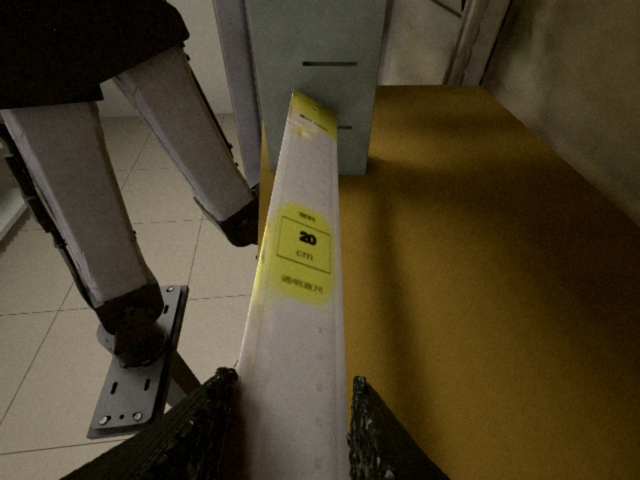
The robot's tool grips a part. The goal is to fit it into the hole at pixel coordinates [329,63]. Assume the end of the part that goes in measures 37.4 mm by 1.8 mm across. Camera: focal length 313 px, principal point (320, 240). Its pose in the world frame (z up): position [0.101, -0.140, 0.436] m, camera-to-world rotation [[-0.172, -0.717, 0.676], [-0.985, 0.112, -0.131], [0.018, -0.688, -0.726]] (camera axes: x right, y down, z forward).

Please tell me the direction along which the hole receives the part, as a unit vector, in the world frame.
[0.98, -0.18, 0.00]

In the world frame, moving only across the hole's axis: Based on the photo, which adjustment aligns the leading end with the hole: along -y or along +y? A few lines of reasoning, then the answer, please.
Move right ≈ 9.7 mm, along [-0.18, -0.98, 0.00]
Move to the far side ≈ -26.2 mm, along [0.00, 0.00, -1.00]
y: 9.7 × -0.98 + -26.2 × 0.0 = -9.5 mm
Final answer: -y

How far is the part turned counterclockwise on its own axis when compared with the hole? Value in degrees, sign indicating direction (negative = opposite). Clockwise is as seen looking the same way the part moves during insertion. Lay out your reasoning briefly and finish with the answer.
Across its leading end, its midline runs from (293, 89) to (336, 115)
Matched to the hole, that would run from (291, 102) to (340, 102)
So it's rolled about 31° clockwise
Final answer: -31

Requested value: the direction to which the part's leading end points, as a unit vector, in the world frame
[0.98, -0.19, 0.01]

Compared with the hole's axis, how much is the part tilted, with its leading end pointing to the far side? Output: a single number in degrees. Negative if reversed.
0

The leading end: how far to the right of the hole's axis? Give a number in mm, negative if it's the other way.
-9.7

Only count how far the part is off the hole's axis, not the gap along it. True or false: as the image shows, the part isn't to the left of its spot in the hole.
False

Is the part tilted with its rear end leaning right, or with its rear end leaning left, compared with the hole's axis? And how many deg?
0°

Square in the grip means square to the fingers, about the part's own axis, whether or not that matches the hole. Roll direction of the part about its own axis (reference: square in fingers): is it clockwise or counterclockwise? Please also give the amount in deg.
clockwise, 27°

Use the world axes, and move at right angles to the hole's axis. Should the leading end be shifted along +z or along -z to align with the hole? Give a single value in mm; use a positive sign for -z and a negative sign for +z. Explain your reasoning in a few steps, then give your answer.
Move right ≈ 9.7 mm, along [-0.18, -0.98, 0.00]
Move to the far side ≈ -26.2 mm, along [0.00, 0.00, -1.00]
z: 9.7 × 0.0 + -26.2 × -1.0 = 26.2 mm
Final answer: -26.2

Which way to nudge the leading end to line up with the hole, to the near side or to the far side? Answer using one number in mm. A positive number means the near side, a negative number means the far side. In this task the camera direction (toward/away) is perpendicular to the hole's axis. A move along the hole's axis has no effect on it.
26.2
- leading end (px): (315, 102)
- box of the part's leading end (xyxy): [293, 89, 336, 114]
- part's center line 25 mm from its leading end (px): (314, 117)
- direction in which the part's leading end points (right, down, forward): [0.02, -0.73, 0.68]
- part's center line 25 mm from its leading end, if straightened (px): (314, 117)
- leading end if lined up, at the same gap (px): (329, 65)
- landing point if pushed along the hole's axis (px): (315, 101)
